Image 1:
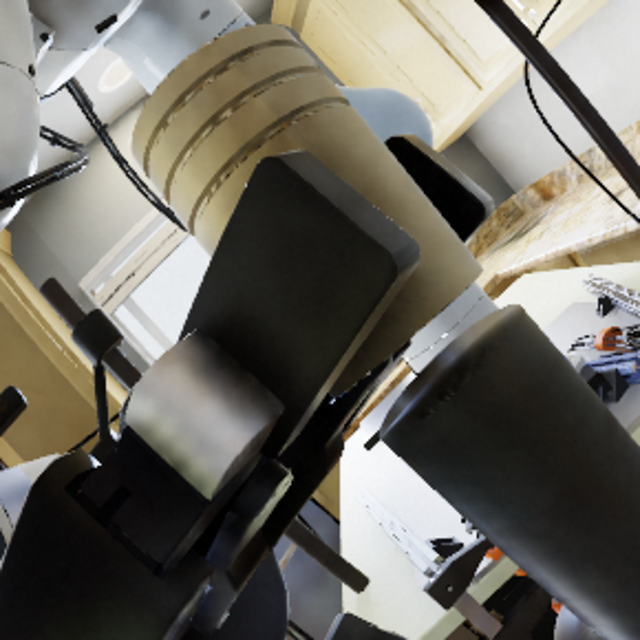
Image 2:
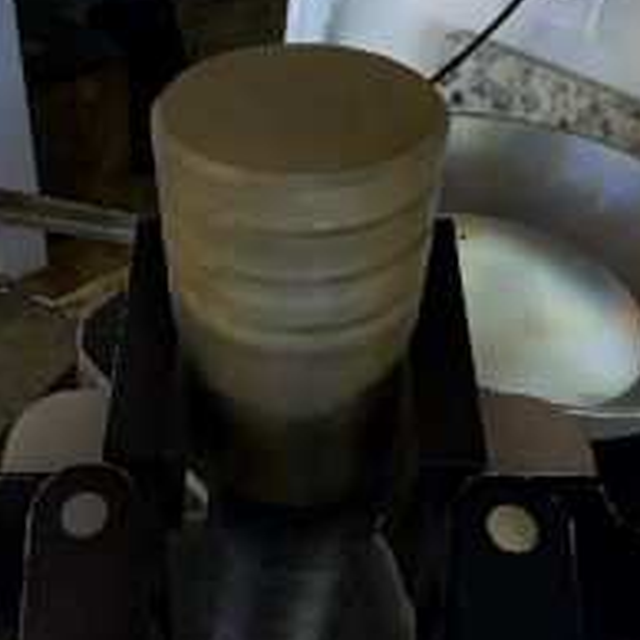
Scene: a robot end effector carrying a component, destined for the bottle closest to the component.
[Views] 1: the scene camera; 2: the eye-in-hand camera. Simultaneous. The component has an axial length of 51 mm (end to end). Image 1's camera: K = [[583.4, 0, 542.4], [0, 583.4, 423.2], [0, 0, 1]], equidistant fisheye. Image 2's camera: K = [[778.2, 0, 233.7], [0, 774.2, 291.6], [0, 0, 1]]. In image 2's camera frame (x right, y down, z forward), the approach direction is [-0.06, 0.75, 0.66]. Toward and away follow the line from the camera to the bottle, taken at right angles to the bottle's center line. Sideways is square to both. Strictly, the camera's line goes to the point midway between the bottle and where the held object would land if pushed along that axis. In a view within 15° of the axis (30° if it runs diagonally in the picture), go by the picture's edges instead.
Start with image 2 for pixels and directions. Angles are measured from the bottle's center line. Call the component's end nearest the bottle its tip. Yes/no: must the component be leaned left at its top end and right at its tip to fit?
no
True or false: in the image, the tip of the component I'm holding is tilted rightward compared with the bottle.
True
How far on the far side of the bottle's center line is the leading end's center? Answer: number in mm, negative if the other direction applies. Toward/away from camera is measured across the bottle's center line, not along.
-2.8
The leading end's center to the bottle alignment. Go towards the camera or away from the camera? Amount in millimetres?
2.8 mm away
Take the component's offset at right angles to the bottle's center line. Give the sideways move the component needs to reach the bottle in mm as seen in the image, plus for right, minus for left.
+2.5 mm
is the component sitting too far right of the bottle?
no
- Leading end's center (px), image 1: (408, 333)
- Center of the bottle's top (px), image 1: (447, 369)
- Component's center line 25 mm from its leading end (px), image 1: (304, 210)
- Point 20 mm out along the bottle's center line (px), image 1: (355, 270)
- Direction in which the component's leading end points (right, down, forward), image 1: [0.61, 0.73, 0.31]
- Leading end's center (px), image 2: (291, 419)
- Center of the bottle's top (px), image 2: (304, 439)
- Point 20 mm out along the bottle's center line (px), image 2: (321, 349)
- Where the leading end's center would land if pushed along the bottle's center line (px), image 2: (285, 450)
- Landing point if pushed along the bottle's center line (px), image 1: (441, 368)
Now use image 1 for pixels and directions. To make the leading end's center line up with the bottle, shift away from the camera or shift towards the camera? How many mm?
3.7 mm towards
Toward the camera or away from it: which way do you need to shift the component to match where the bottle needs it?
Toward
